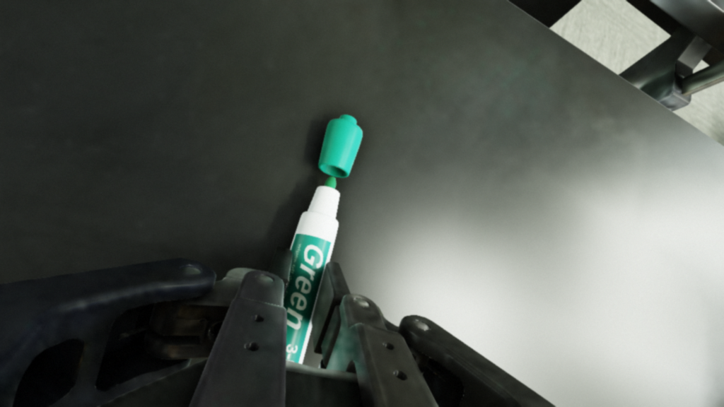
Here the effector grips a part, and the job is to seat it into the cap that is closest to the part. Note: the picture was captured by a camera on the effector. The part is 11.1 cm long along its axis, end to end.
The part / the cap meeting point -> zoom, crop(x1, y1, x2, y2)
crop(260, 130, 400, 270)
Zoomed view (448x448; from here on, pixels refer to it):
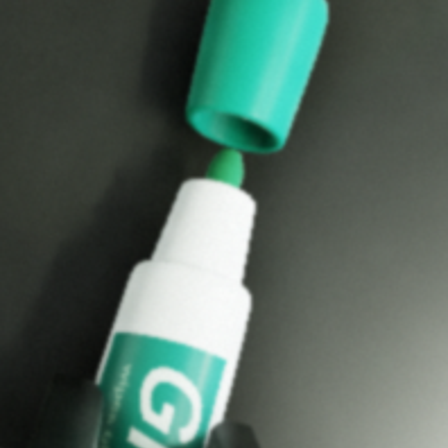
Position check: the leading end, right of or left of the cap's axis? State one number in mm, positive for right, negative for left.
0.4
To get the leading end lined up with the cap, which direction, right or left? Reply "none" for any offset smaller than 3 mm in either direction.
none
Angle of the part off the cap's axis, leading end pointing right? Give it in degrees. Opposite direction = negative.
-1
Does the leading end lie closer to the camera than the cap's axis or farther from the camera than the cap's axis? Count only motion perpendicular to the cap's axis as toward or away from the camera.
closer
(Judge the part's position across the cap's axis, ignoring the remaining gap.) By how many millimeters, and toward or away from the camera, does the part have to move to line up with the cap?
2.4 mm away from the camera.
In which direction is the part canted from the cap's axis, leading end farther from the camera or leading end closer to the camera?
farther
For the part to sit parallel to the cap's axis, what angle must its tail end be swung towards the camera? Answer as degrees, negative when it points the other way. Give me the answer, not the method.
-5
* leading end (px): (231, 151)
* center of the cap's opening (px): (234, 131)
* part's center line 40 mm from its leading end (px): (155, 414)
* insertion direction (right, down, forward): [0.25, -0.93, 0.26]
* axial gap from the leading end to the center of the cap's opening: 4.1 mm
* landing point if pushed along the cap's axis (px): (238, 127)
